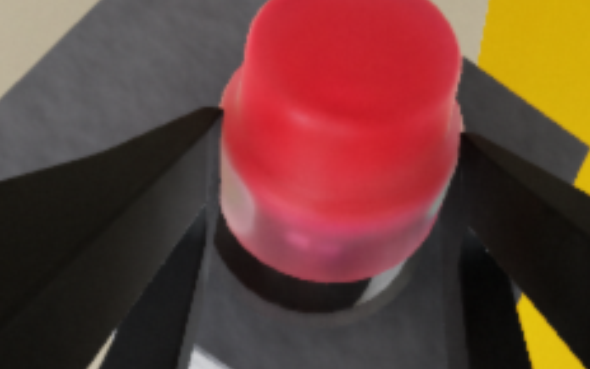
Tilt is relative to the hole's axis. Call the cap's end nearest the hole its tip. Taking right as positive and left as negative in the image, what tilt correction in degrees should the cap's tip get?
-10°

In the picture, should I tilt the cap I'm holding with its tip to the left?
Yes

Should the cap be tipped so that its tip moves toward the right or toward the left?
Its tip should move toward the left.

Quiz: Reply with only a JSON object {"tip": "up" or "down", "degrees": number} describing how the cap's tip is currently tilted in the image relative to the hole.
{"tip": "down", "degrees": 16}

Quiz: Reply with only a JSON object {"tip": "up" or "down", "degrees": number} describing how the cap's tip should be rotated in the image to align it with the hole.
{"tip": "up", "degrees": 16}

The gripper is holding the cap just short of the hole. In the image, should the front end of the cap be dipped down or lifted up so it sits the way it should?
up
